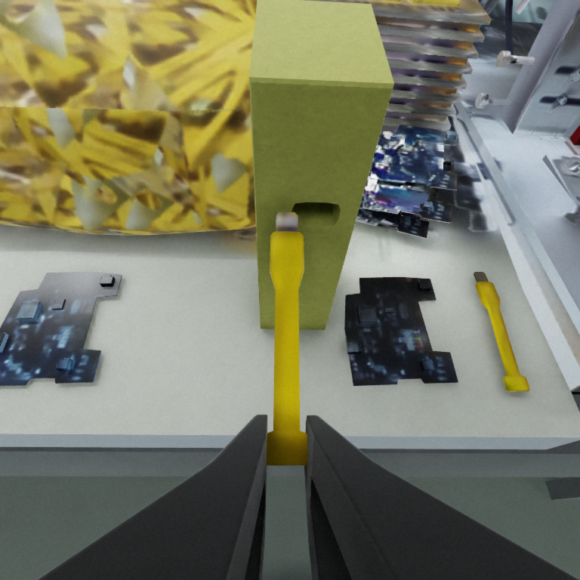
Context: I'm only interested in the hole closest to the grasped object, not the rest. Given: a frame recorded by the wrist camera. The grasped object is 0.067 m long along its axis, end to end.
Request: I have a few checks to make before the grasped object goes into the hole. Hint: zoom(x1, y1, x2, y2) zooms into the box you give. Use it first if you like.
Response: zoom(150, 150, 390, 390)
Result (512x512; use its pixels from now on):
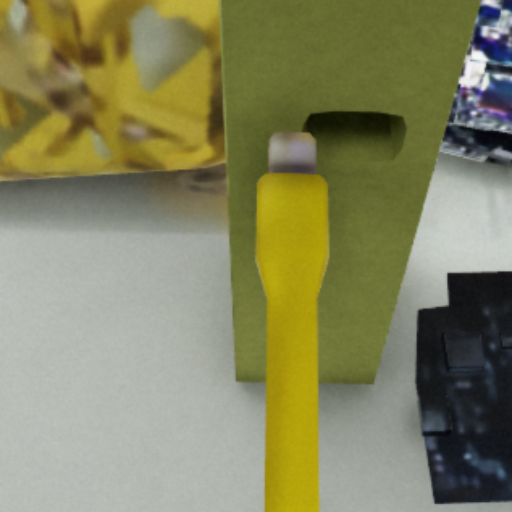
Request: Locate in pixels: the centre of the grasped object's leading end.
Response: (292, 135)
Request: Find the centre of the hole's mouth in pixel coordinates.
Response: (353, 137)
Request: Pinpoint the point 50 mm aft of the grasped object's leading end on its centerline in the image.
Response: (291, 510)
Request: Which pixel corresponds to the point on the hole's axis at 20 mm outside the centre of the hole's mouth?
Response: (359, 245)
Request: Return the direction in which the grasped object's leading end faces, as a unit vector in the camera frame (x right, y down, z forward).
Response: [0.00, -0.94, 0.35]
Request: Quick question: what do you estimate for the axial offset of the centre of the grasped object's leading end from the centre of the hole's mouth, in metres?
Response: 0.0062 m
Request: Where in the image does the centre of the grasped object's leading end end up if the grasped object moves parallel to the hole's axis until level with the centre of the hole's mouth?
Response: (292, 103)
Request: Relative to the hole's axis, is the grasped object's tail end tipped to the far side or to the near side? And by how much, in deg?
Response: far side, 12.0°
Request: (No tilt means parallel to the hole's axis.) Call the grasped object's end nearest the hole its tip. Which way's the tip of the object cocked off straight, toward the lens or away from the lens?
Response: Toward
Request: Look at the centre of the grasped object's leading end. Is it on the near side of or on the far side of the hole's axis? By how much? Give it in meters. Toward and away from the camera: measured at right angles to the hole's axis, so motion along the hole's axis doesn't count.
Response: near side, 0.0072 m
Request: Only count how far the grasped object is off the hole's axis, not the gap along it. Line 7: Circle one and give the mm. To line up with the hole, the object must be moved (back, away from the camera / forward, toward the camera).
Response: Back, away from the camera, 7.2 mm
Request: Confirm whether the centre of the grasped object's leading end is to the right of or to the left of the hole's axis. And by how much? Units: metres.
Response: left, 0.0087 m
